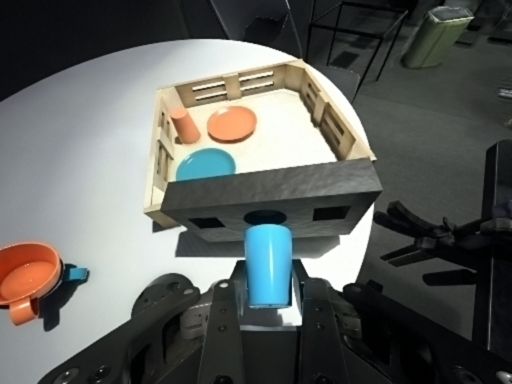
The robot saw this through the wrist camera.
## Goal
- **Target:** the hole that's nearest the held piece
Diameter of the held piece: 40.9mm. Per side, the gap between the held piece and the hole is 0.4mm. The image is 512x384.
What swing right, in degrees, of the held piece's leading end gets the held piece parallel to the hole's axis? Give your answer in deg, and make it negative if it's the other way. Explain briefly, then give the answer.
Leading end at [267, 234]
50 mm back along its center line: [270, 301]
If it were straight, that would be at [269, 301]
The difference has a component of 0.6 px right
At about 1.39 px/mm, that's 0.6 / 1.39 = 0.4 mm
Its rear end leans asin(0.4 / 50) = 0° that way
Answer: 0
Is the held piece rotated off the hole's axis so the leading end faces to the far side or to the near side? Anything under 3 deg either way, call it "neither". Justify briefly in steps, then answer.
If it were straight, the held piece would be seen about 73° from end-on
It's seen about 66° from end-on
Its rear end leans 73 - 66 = 7° to the near side, so its leading end points to the far side
Answer: far side
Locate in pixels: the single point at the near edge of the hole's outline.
[264, 209]
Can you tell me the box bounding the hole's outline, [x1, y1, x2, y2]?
[243, 209, 287, 226]
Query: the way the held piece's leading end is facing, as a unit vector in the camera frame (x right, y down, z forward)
[0.00, -0.79, 0.61]
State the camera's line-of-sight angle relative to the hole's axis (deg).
68
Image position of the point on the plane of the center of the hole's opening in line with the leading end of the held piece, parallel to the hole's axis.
[267, 216]
